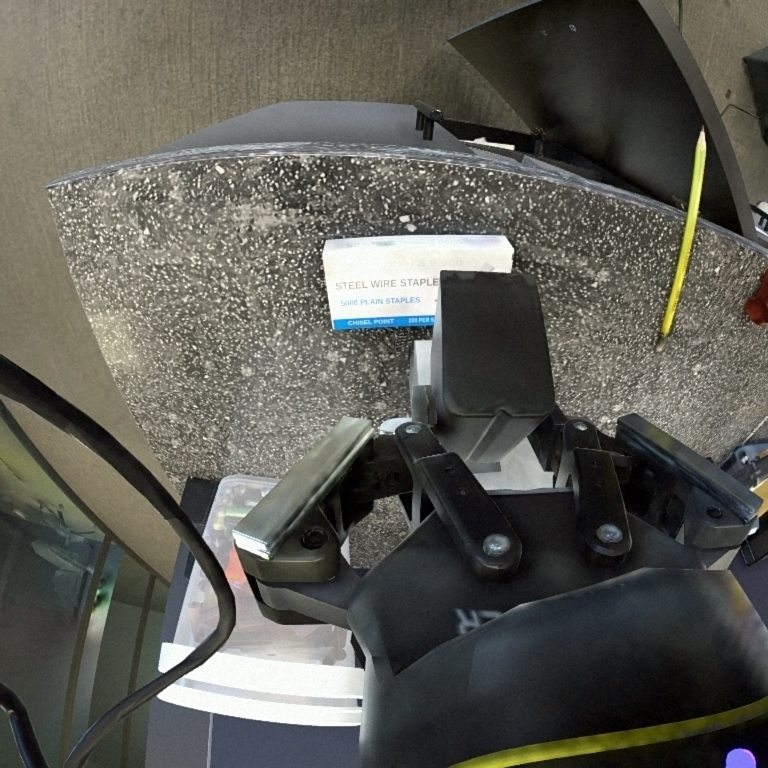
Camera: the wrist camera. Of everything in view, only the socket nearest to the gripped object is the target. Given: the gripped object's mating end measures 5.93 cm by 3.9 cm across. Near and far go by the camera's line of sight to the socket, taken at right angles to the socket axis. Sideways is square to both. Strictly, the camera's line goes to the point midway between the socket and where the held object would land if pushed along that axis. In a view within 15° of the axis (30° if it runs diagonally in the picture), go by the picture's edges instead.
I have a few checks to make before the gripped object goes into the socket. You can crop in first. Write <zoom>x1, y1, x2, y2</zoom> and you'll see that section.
<zoom>290, 230, 630, 570</zoom>
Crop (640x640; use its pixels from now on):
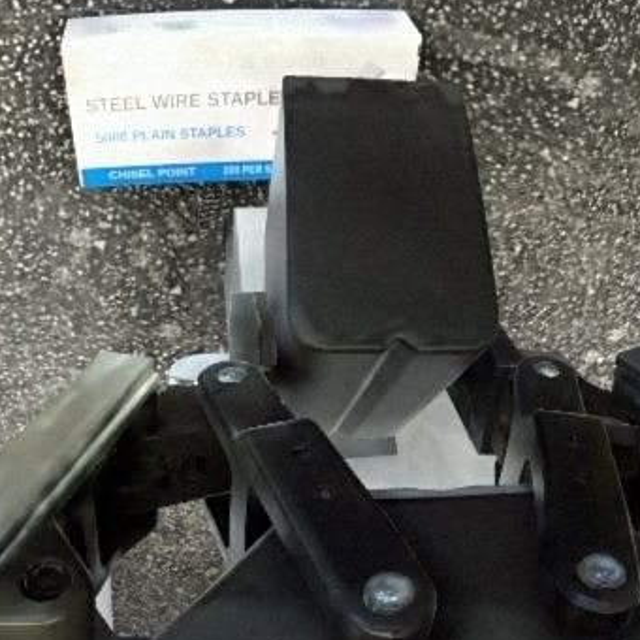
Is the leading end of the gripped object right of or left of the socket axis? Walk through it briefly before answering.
Leading end at (335, 333), socket at (348, 362)
Gap along the axis ≈ 19.5 mm
Pushed straight in, it lands at (325, 364)
Its miss has a component of 20.9 px left
Scale that way ≈ 3.36 px/mm
Offset = 20.9 / 3.36 = 6.2 mm
Answer: left
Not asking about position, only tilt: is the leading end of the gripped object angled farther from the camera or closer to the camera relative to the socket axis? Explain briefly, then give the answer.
Leading end at (335, 333)
50 mm back along its center line: (370, 251)
If it were straight, that would be at (367, 223)
The difference has a component of 24.7 px closer to the camera
At about 3.74 px/mm, that's 24.7 / 3.74 = 6.6 mm
Its back end leans asin(6.6 / 50) = 8° that way, so its leading end points farther from the camera
Answer: farther
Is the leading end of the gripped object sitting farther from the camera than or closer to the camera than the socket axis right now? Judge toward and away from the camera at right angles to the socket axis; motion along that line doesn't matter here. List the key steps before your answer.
Leading end at (335, 333), socket at (348, 362)
Gap along the axis ≈ 19.5 mm
Pushed straight in, it lands at (325, 364)
Its miss has a component of 9.2 px closer to the camera
Scale that way ≈ 3.02 px/mm
Offset = 9.2 / 3.02 = 3.0 mm
Answer: closer
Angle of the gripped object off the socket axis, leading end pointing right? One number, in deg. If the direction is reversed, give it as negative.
-3
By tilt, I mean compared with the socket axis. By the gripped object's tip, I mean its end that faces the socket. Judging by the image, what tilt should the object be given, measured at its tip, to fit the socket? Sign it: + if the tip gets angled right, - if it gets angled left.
3°
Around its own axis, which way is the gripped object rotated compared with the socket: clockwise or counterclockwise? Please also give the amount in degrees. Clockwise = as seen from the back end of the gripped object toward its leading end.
4 deg clockwise
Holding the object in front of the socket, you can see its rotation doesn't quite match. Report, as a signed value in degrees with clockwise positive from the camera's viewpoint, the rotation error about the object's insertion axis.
+4 degrees
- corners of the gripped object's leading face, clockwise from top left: (263, 234), (396, 238), (409, 439), (263, 438)
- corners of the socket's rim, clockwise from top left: (273, 278), (396, 274), (427, 453), (289, 462)
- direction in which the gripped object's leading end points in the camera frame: [0.05, 0.39, 0.92]
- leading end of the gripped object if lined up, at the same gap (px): (359, 331)
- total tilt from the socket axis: 8 deg
